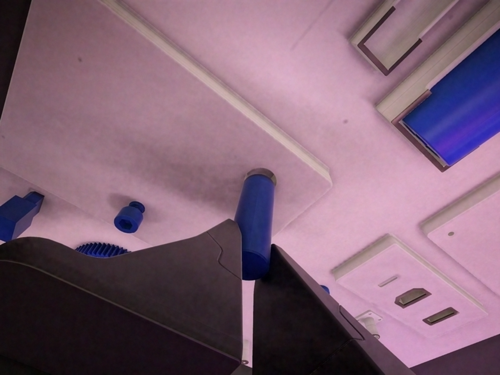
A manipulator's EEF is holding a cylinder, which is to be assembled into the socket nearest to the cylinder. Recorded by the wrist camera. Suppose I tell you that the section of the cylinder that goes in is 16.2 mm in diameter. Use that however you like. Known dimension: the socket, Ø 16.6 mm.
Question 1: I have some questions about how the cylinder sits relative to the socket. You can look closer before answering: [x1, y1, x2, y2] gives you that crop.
[170, 130, 320, 280]
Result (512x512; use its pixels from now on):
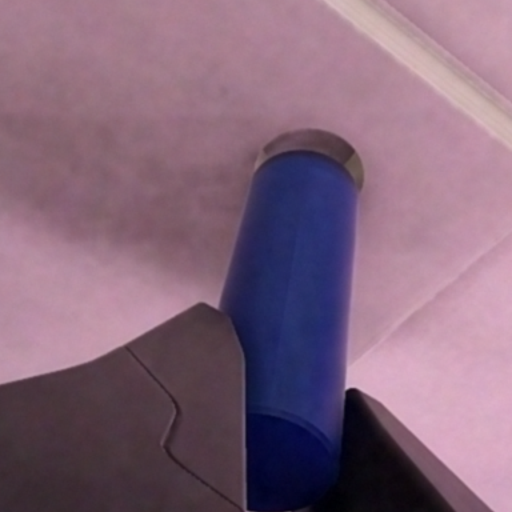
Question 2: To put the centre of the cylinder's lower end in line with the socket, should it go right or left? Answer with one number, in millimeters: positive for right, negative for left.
0.6
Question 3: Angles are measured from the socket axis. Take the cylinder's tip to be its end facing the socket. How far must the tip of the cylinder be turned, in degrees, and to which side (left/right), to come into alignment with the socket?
4 degrees, left
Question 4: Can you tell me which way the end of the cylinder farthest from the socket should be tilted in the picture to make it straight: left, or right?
Right
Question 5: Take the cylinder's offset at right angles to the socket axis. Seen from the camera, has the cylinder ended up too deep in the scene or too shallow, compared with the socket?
Too shallow
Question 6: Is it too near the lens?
Yes
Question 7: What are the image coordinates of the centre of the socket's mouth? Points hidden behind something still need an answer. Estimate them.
(308,177)
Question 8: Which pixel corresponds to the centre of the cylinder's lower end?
(303,195)
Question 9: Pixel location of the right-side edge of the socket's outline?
(363,178)
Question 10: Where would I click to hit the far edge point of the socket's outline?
(307,222)
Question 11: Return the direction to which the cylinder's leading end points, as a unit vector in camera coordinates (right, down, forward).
[0.12, -0.55, 0.82]
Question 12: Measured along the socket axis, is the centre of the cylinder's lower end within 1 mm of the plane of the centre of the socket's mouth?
no
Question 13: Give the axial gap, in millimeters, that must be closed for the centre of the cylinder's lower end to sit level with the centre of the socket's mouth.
8.1 mm
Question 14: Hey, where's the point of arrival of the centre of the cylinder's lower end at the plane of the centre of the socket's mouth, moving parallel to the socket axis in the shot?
(304,166)
